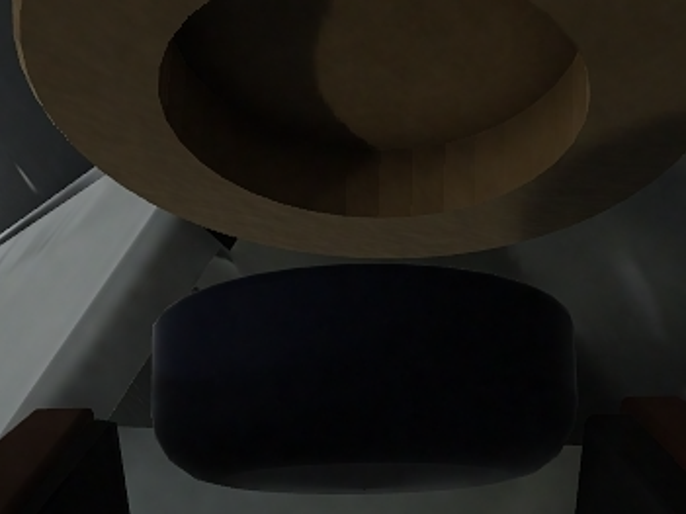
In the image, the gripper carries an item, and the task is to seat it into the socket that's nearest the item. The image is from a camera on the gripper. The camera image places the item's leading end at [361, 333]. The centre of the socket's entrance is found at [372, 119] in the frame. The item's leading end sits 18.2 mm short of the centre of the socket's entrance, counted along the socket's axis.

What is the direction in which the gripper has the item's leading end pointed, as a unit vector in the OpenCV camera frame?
[-0.02, -0.99, 0.12]

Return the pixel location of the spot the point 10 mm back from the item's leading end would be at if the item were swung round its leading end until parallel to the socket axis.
[356, 451]

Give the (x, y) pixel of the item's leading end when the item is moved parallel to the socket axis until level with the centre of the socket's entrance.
[370, 132]

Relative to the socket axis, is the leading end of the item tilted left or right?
Left

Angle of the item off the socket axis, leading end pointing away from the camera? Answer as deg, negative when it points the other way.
-3.0

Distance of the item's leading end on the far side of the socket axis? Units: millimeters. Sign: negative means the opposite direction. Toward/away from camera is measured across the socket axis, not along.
2

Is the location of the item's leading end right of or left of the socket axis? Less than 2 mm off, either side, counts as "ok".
ok
